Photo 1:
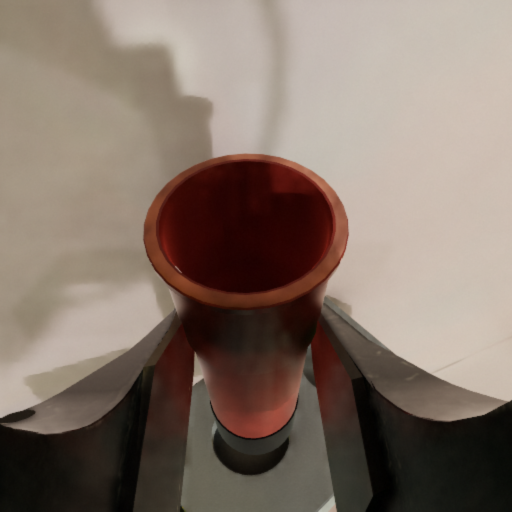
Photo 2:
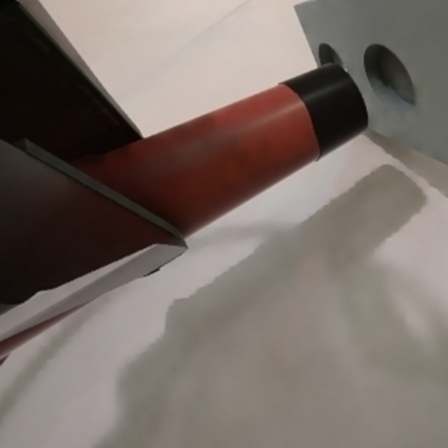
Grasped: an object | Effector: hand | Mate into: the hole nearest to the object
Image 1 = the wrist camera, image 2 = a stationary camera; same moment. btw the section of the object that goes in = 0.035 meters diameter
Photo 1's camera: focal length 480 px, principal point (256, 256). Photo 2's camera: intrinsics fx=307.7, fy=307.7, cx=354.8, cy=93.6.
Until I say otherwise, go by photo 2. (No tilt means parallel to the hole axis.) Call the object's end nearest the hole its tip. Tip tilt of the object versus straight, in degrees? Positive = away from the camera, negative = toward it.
+4°
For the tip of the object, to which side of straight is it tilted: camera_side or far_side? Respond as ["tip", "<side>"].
["tip", "far_side"]
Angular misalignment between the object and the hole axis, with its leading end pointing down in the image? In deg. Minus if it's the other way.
2
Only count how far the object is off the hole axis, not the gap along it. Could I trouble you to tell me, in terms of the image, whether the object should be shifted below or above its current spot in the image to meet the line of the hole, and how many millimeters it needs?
Below, 2.2 mm
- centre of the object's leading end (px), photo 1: (254, 413)
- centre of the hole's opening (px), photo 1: (250, 434)
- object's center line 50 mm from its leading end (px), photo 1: (252, 365)
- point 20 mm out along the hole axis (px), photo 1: (249, 416)
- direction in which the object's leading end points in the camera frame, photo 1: [0.01, 0.61, 0.80]
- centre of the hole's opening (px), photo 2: (387, 80)
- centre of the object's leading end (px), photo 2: (344, 98)
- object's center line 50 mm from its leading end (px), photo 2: (235, 152)
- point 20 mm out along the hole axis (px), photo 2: (353, 99)
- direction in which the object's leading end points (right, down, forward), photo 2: [0.80, -0.40, 0.44]
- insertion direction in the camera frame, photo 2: [0.81, -0.45, 0.38]
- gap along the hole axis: 22.9 mm
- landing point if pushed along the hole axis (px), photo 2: (384, 77)
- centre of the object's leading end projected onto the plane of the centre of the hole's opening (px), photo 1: (255, 433)
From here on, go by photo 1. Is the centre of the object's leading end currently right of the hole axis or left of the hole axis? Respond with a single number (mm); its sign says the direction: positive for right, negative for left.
2.5
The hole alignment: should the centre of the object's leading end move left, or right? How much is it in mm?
left, 2.5 mm
